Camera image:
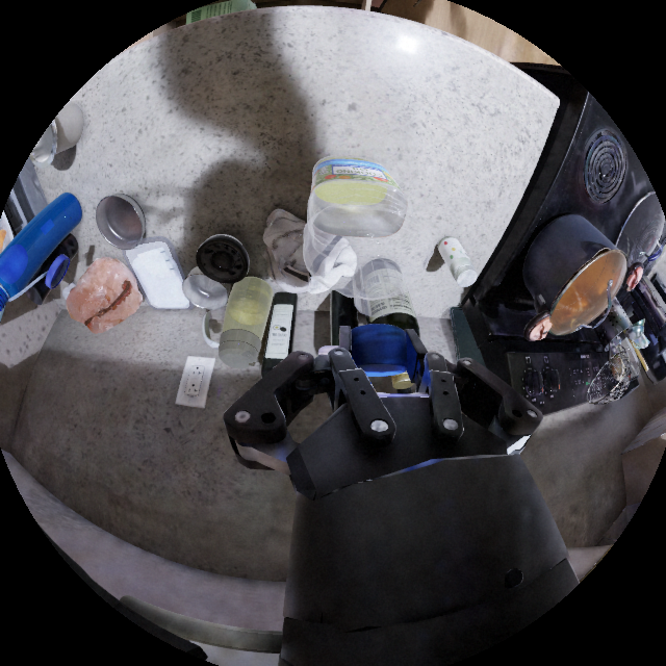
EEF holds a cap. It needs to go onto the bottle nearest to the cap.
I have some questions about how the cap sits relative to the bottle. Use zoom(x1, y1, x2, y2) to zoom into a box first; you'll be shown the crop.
zoom(300, 240, 460, 400)
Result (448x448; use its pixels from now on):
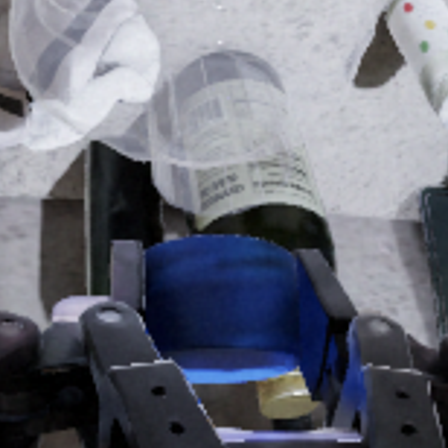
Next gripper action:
Swing the cap's back end 7° to the right and 14° nearer to the camera, pivoting on its leading end. Shift the cap 6.6 mm to the right and 15.6 mm nearer to the camera. Then slide it straight on.
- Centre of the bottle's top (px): (224, 169)
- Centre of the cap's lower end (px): (213, 265)
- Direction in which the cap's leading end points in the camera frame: [0.05, -0.93, 0.35]
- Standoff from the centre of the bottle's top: 17.1 mm
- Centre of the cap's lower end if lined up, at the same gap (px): (234, 223)
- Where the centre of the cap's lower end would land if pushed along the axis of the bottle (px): (206, 212)
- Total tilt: 15°
